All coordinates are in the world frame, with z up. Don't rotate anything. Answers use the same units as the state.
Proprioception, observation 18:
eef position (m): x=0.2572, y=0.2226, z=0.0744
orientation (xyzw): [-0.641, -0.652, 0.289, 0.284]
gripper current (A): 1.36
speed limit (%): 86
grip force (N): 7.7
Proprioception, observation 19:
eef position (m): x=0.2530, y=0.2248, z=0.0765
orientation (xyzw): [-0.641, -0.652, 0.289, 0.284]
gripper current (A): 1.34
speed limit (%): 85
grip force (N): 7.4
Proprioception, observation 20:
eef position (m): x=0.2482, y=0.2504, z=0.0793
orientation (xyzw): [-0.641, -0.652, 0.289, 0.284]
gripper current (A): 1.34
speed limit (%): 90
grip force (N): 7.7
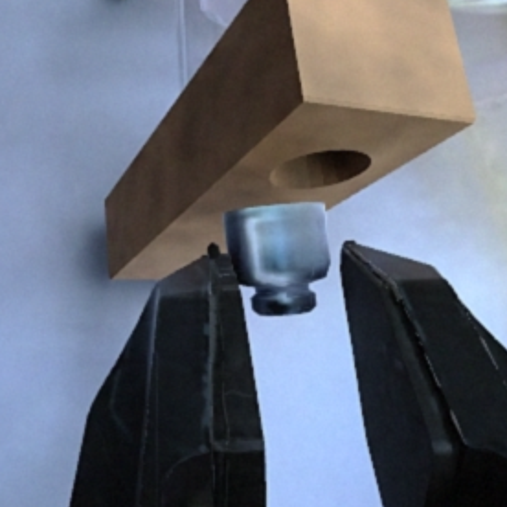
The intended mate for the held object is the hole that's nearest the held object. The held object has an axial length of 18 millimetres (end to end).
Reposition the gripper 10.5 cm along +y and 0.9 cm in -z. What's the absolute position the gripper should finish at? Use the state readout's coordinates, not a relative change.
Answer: x=0.2482, y=0.3554, z=0.0703
